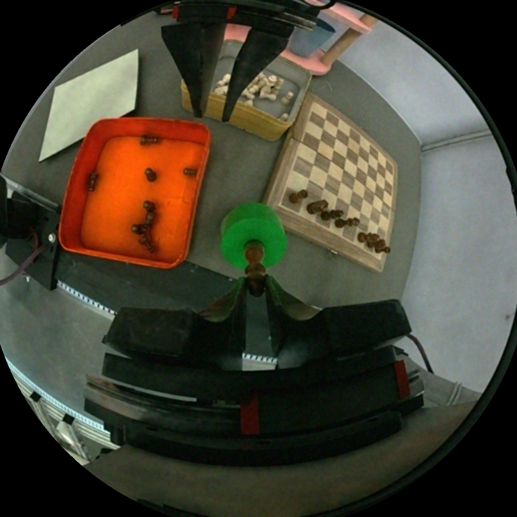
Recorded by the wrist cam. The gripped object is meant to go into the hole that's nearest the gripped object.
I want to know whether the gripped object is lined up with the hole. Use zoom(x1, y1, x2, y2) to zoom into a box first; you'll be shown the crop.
zoom(200, 190, 310, 300)
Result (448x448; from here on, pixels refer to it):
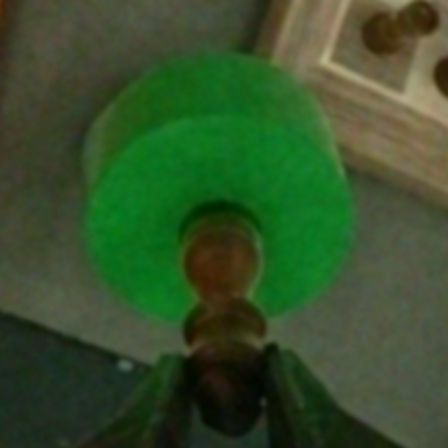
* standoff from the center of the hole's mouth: 15.2 mm
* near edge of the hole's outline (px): [217, 200]
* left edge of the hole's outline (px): [177, 237]
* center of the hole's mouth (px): [220, 234]
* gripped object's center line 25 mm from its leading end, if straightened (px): [226, 321]
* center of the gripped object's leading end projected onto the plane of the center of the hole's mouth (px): [218, 206]
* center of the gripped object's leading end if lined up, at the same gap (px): [222, 273]

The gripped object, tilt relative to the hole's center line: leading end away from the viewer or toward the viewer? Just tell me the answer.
away

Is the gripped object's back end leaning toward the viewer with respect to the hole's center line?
yes

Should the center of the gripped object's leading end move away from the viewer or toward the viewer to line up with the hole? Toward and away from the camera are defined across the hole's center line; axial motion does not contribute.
away

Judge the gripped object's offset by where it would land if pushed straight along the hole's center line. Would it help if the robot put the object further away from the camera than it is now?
Yes
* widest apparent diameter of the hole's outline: 84 px
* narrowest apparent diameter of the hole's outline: 66 px
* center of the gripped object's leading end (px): [221, 245]
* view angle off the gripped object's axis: 34.6°
